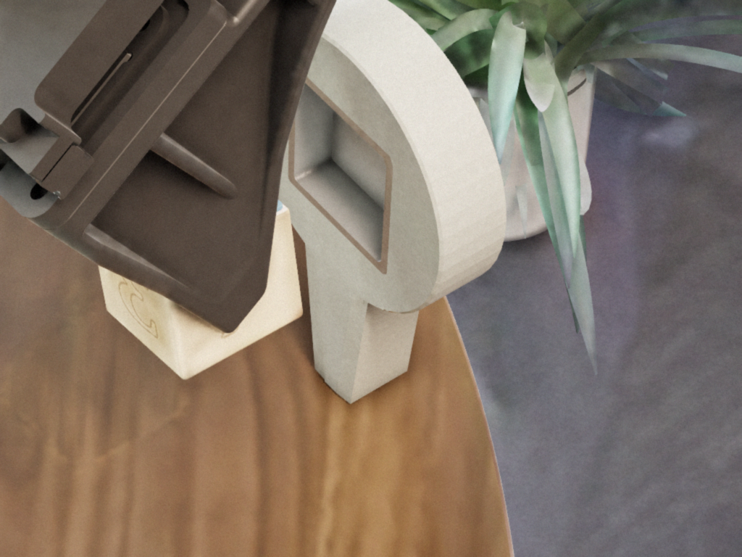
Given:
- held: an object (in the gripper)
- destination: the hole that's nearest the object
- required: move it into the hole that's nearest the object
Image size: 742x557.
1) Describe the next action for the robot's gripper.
Turn the object 10 deg clockwise, as seen from its tail end. Move the object 2.3 mm toward the top of the picture and 1.9 mm nearer to the camera. Then guide it straight in.
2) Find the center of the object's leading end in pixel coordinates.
[256, 226]
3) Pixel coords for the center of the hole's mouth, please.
[338, 170]
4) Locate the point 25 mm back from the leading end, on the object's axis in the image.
[156, 280]
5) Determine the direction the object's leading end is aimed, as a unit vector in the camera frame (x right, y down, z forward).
[0.79, -0.44, 0.43]
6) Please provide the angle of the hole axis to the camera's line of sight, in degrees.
63 deg
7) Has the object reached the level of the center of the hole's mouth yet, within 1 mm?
No
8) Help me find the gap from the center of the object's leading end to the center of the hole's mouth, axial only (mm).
22.0 mm
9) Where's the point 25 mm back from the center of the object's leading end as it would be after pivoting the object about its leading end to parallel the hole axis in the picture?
[157, 280]
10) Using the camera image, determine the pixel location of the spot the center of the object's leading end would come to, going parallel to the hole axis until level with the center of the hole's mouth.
[340, 181]
